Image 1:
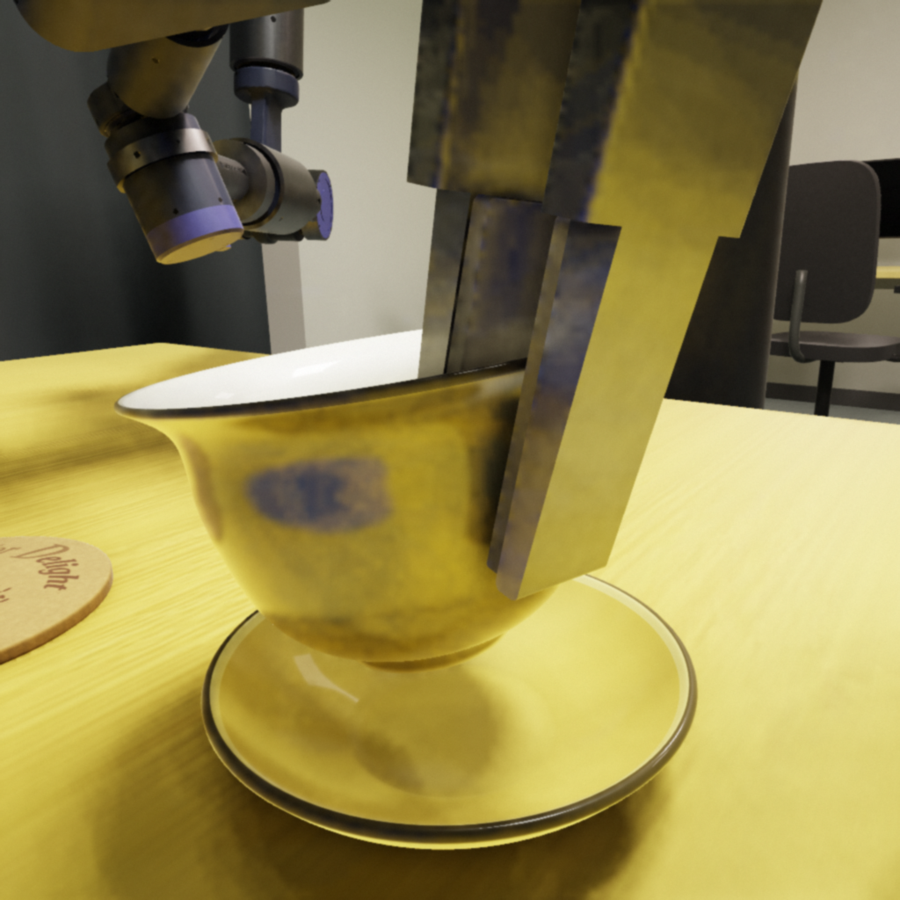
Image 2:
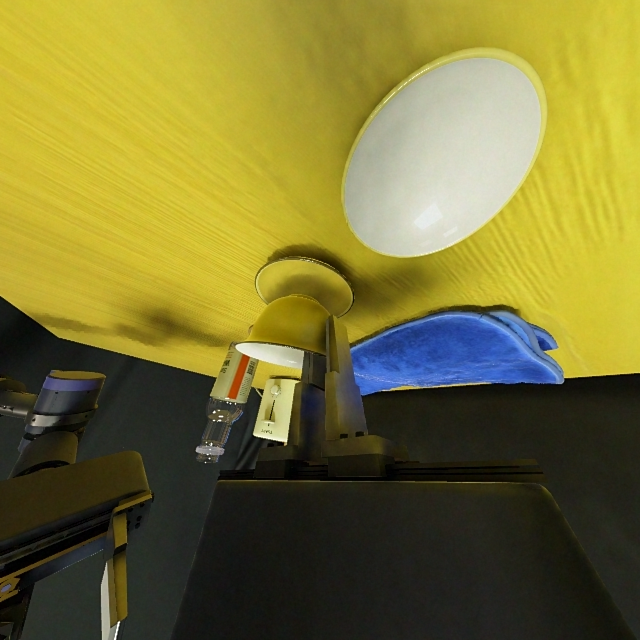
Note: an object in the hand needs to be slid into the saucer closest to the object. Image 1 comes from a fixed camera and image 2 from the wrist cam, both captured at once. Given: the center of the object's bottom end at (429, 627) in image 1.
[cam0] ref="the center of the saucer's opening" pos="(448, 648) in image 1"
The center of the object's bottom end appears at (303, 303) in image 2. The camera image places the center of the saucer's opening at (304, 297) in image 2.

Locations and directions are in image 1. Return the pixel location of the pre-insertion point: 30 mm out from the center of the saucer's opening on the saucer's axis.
(445, 508)

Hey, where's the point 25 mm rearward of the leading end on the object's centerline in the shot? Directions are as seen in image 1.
(409, 510)

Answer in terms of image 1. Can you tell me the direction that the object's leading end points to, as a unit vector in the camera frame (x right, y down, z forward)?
[0.15, 0.96, 0.23]

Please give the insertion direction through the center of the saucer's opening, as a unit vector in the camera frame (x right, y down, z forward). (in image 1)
[0.02, 0.96, 0.27]

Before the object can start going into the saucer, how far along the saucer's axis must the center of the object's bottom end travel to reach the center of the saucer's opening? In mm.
4.3 mm

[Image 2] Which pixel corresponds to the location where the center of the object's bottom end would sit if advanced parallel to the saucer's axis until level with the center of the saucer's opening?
(303, 299)

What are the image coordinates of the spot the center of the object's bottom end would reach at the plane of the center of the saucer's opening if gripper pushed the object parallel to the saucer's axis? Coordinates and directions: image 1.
(429, 647)

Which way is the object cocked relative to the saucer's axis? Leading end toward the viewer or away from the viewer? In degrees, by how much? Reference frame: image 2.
Toward, 8 degrees

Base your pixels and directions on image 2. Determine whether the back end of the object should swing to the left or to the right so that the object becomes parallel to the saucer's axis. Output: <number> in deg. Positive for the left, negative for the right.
-1

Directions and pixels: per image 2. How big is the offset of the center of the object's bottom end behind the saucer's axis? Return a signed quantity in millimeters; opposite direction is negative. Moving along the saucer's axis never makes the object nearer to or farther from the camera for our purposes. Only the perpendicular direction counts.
3.8
